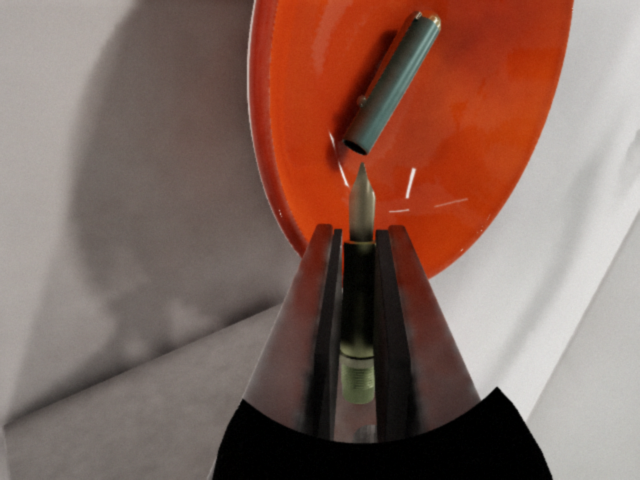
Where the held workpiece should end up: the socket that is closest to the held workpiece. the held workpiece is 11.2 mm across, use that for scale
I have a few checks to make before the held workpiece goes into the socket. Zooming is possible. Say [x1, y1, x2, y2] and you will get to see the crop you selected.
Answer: [180, 130, 530, 480]
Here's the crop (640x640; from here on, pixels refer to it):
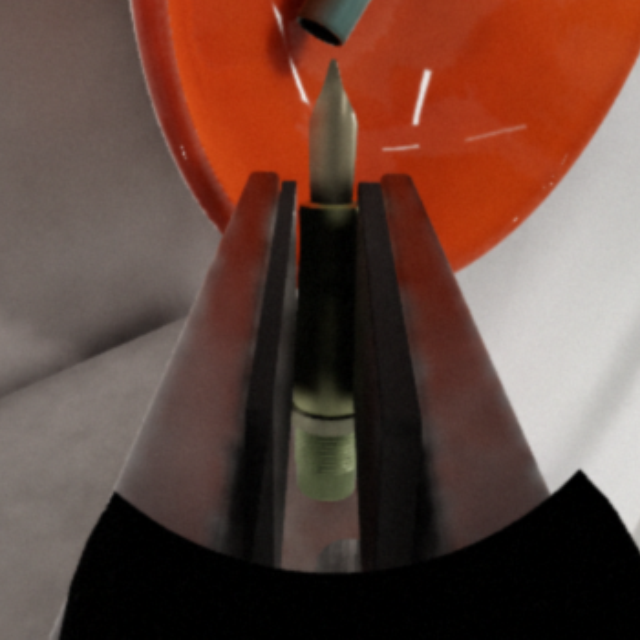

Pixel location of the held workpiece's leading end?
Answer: (325, 487)

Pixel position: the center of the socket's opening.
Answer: (352, 570)

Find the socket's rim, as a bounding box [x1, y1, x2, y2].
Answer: [315, 538, 390, 605]

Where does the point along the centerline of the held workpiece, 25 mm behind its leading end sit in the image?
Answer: (329, 318)

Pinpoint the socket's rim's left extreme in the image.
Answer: (315, 565)

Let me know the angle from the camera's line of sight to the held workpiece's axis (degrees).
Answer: 62

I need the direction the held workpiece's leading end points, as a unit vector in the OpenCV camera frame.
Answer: [-0.01, 0.99, 0.14]

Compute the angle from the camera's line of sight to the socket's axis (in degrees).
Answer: 37

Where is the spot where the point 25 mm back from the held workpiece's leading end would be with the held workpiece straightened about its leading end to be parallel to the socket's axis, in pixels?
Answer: (333, 349)

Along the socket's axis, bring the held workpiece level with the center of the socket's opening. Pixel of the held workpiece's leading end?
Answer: (320, 582)

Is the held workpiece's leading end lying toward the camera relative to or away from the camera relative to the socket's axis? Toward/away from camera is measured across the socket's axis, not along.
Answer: toward

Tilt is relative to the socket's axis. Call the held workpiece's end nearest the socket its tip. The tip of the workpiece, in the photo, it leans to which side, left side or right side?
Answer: right

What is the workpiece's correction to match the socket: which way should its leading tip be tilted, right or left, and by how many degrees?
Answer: Left, 3 degrees

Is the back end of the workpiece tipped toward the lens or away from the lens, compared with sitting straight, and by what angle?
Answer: Away from the lens, 20°

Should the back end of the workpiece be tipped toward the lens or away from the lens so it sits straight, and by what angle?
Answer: Toward the lens, 20°
